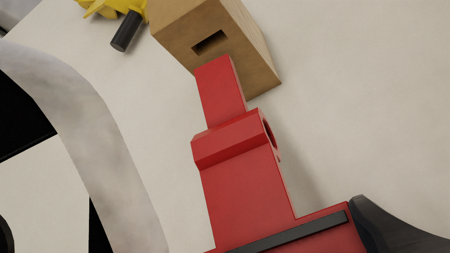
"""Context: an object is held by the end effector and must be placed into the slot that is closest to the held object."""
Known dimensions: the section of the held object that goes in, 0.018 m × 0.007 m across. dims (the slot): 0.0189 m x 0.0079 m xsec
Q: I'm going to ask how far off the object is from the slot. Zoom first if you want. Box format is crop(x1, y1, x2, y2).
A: crop(100, 0, 320, 220)
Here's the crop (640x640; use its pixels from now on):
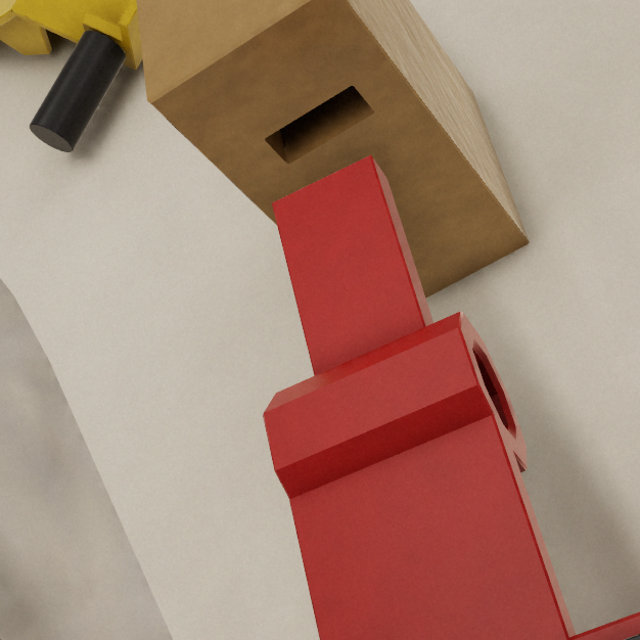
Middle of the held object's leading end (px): x=329, y=190
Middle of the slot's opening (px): x=319, y=125
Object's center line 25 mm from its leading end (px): x=364, y=313
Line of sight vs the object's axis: 49°
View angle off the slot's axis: 41°
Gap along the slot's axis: 23.5 mm
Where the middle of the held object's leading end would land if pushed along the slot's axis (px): x=307, y=97
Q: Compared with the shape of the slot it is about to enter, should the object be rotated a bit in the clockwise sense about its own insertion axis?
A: No
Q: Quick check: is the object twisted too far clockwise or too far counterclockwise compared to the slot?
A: clockwise
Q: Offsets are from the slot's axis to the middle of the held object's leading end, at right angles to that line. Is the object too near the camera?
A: Yes
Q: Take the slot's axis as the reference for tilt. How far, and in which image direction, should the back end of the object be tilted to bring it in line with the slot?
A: 2° to the left
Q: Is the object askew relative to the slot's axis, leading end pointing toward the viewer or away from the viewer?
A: Toward
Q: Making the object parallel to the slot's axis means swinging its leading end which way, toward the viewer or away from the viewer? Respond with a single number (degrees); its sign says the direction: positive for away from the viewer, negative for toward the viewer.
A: 5
